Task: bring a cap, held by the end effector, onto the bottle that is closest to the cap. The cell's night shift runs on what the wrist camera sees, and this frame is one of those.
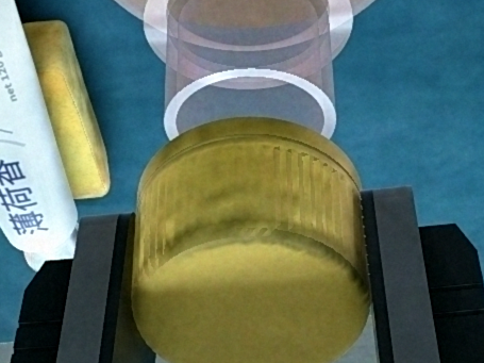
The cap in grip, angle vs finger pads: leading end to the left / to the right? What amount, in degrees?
0°
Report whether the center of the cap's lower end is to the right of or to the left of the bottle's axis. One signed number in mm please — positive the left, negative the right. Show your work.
Leading end at (250, 202), bottle at (250, 123)
Gap along the axis ≈ 16.7 mm
Pushed straight on, it lands at (249, 104)
Its miss has a component of 0.5 px to the left
Scale that way ≈ 6.88 px/mm
Offset = 0.5 / 6.88 = 0.1 mm
=> 0.1
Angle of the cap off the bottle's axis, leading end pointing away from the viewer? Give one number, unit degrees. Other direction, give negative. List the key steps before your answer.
If it were straight, the cap would be seen about 57° from end-on
It's seen about 44° from end-on
Its tail end leans 57 - 44 = 13° toward the viewer, so its leading end points away from the viewer
=> 13
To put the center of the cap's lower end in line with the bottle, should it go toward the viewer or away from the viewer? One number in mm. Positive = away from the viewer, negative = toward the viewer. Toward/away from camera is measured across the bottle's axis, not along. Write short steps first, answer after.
Leading end at (250, 202), bottle at (250, 123)
Gap along the axis ≈ 16.7 mm
Pushed straight on, it lands at (249, 104)
Its miss has a component of 18.8 px toward the viewer
Scale that way ≈ 4.16 px/mm
Offset = 18.8 / 4.16 = 4.5 mm
=> 4.5
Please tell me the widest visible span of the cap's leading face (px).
225
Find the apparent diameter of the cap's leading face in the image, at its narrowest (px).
162
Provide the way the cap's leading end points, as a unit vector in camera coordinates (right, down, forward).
[-0.01, -0.64, 0.76]
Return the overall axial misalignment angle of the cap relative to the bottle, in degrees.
13
